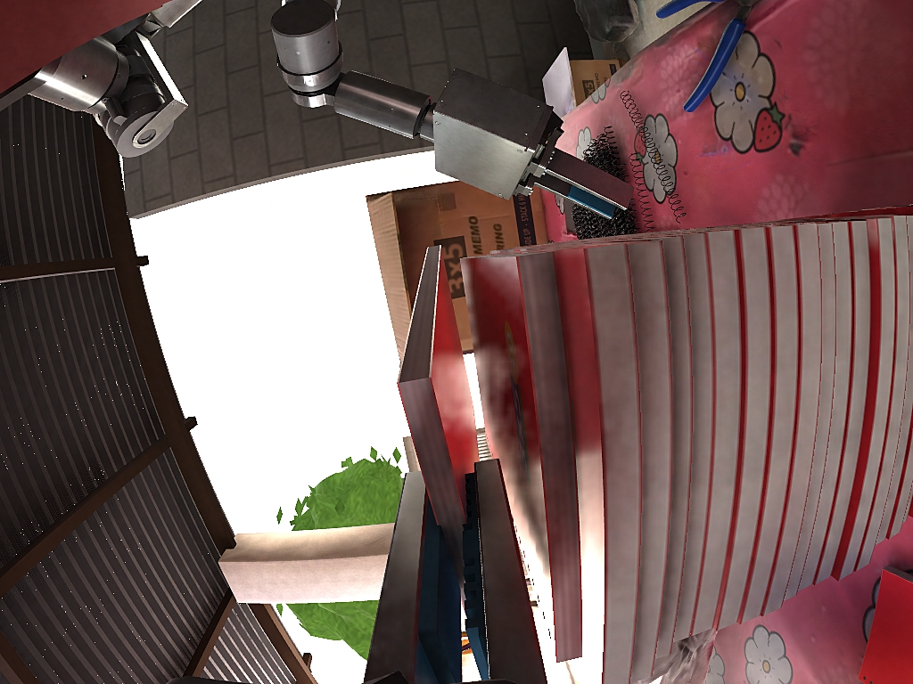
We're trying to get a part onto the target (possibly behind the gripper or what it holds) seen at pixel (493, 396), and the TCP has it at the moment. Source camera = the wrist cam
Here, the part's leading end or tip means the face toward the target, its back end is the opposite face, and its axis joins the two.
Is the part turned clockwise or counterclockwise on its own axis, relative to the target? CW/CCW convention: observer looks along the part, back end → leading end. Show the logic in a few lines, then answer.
Across its leading end, its midline runs from [438, 281] to [483, 496]
Matched to the target, that would run from [438, 277] to [484, 508]
So it's rolled about 11° clockwise
Final answer: clockwise
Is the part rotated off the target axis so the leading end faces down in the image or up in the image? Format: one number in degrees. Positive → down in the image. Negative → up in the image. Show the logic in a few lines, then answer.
Leading end at [463, 402]
10 mm back along its center line: [432, 407]
If it were straight, that would be at [432, 407]
The difference has a component of 0.5 px down in the image
At about 3.12 px/mm, that's 0.5 / 3.12 = 0.2 mm
Its back end leans asin(0.2 / 10) = 1° that way, so its leading end points up in the image
Final answer: -1
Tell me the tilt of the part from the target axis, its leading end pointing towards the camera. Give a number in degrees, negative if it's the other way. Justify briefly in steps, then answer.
If it were straight, the part would be seen about 89° from end-on
It's seen about 93° from end-on
Its back end leans 93 - 89 = 4° farther from the camera, so its leading end points closer to the camera
Final answer: 4
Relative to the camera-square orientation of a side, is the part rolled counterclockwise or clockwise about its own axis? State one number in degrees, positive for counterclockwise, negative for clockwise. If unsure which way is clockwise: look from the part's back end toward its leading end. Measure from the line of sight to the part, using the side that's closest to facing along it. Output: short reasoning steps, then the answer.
Across its leading end, its midline runs from [438, 281] to [483, 496]
Square to the camera, that would run from [441, 281] to [485, 522]
So it's rolled about 28° clockwise
Final answer: -28
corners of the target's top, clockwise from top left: [459, 257], [516, 253], [556, 665], [486, 440]
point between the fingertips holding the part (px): [460, 506]
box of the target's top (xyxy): [459, 253, 556, 665]
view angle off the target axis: 85 degrees
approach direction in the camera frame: [0.99, -0.16, 0.03]
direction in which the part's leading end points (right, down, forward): [0.98, -0.18, -0.05]
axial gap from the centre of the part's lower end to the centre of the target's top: 8.5 mm
